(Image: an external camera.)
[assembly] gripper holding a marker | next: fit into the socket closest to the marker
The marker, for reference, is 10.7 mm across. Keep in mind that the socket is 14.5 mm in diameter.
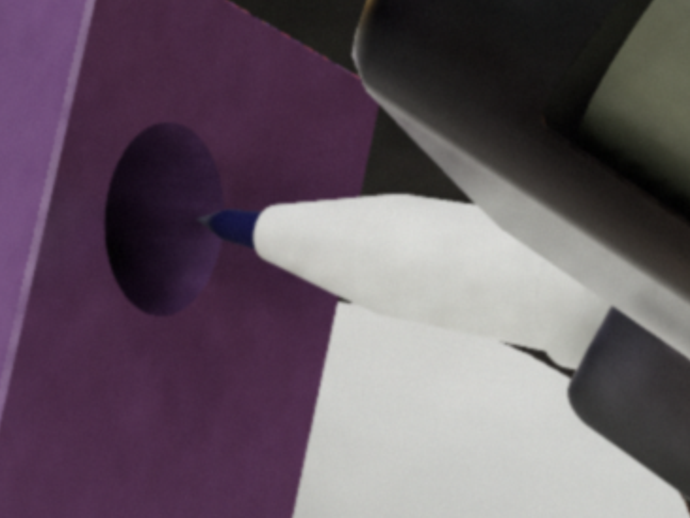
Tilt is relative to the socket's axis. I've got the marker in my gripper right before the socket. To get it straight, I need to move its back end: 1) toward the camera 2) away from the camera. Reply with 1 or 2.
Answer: 2
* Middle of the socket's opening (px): (165, 219)
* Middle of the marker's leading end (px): (196, 219)
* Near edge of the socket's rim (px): (104, 216)
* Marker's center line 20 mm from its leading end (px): (415, 258)
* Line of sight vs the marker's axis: 51°
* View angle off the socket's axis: 52°
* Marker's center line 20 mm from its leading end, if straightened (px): (425, 231)
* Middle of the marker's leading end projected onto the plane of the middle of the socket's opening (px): (163, 217)
